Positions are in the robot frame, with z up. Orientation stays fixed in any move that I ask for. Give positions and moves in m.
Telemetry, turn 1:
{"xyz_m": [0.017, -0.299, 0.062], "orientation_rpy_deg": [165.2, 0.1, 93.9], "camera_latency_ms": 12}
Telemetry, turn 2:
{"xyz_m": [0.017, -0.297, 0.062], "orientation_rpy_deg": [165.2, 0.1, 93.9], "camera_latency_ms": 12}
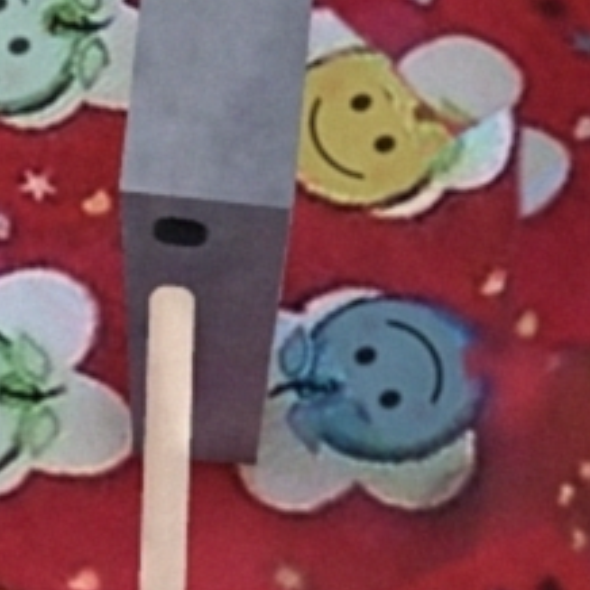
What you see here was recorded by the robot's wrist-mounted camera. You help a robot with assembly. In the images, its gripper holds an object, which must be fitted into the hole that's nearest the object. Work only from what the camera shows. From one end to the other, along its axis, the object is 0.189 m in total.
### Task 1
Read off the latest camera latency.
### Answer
12 ms
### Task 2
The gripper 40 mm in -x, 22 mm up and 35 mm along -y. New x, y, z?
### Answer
[-0.023, -0.332, 0.084]
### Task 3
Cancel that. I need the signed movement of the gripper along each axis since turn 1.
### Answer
[0.000, 0.002, 0.000]
